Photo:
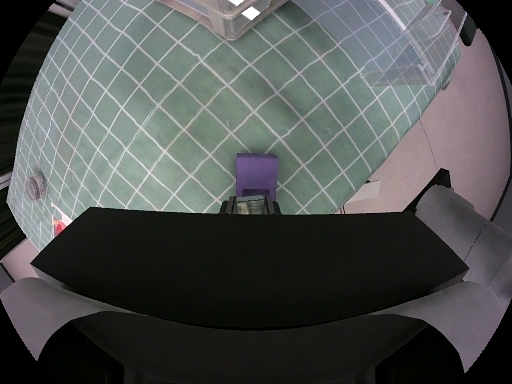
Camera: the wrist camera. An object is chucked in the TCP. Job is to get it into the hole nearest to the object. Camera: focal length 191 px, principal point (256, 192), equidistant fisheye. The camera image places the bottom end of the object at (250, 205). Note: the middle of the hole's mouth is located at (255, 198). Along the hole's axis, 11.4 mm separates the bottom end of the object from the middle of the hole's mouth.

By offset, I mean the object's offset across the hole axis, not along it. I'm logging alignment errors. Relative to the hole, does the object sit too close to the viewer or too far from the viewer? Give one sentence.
It sits too far from the viewer.
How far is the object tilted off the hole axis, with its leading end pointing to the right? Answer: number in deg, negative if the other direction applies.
-0.9
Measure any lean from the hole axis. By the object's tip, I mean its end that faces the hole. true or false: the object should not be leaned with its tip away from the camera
true
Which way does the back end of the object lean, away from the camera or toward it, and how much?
Toward the camera, 6.8 degrees.
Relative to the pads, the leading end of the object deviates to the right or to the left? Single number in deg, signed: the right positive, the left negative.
-2.5
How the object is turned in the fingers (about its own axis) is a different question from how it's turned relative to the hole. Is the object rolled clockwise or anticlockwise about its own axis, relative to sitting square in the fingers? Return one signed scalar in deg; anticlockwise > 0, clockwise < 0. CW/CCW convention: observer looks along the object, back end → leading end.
+6.3
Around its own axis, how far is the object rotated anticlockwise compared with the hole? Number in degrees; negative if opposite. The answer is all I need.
+6.9
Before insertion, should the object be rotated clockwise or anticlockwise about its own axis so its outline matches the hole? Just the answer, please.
clockwise
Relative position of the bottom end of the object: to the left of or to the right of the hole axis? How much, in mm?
6.9 mm left
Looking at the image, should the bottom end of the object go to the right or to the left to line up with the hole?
right
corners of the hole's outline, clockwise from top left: (242, 188), (269, 189), (268, 207), (241, 207)
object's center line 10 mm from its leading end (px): (250, 207)
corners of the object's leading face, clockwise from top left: (236, 197), (263, 194), (264, 212), (238, 215)
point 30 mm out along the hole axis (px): (257, 209)
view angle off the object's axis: 17.8°
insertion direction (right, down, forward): [-0.07, -0.35, 0.93]
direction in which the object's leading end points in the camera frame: [-0.07, -0.24, 0.97]
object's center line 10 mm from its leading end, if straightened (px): (250, 208)
